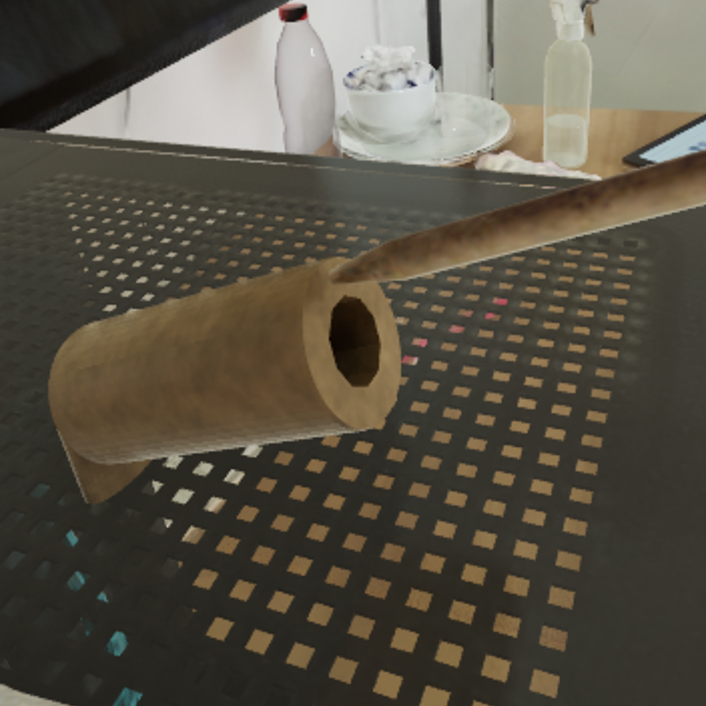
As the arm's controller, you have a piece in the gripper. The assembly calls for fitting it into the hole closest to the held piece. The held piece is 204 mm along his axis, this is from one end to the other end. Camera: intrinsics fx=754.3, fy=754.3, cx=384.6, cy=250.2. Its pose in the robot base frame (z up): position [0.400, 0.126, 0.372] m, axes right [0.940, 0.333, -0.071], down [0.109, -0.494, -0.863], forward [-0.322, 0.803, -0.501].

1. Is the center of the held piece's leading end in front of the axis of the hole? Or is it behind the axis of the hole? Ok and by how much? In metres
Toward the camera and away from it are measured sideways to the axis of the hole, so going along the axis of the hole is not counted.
in front, 0.0041 m

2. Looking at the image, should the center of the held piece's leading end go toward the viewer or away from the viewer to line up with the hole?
away

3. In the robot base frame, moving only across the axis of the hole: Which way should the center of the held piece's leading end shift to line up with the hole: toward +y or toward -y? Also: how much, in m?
+y, 0.0004 m

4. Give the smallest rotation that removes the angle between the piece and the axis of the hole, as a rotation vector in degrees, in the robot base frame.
[0, 0, 1]

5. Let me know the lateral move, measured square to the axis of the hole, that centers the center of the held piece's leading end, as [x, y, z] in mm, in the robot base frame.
[3.1, 0.4, -7.6]

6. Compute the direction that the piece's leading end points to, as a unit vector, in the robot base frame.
[-0.92, 0.01, -0.39]
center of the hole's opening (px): (356, 340)
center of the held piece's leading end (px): (333, 277)
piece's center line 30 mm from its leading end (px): (620, 201)
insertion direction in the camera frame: [-0.84, 0.23, 0.49]
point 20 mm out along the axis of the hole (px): (528, 305)
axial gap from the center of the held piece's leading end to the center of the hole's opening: 0.0017 m
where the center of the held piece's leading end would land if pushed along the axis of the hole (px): (320, 280)
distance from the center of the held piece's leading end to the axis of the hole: 0.0082 m
